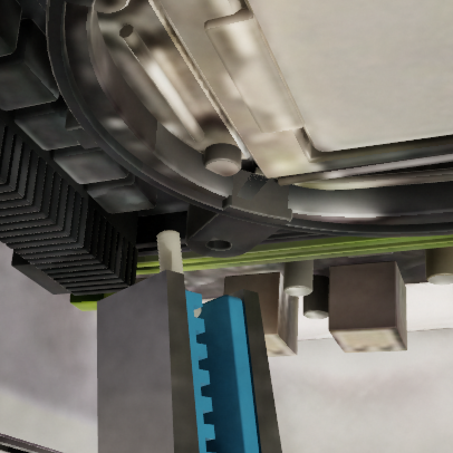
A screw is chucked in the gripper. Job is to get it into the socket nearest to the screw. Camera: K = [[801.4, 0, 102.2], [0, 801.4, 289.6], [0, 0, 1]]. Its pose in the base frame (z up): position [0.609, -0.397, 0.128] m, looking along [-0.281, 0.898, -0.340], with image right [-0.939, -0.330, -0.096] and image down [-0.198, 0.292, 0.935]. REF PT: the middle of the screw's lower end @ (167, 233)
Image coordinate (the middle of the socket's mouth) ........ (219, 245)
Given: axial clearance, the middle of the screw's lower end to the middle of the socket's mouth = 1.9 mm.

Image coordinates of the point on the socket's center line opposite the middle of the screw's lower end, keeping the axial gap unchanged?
(218, 255)

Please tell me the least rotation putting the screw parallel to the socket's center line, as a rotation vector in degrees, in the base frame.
[-3, 8, 0]

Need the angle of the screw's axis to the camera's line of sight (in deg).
66

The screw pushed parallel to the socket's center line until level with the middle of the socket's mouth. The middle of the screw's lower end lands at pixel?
(168, 223)

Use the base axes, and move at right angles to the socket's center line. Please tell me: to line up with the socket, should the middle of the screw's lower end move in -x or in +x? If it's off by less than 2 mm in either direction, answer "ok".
-x

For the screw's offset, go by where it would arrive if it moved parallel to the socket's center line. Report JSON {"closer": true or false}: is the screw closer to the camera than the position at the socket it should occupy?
{"closer": true}

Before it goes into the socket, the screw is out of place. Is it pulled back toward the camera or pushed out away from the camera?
Pulled back

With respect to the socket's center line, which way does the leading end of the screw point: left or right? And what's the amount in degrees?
9 degrees left

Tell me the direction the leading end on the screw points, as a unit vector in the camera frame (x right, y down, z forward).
[-0.06, -0.94, 0.35]

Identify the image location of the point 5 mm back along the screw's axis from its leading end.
(170, 260)

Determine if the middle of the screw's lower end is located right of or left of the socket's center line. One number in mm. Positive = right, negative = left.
-8.9

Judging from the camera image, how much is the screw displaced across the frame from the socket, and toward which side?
8.9 mm toward the left
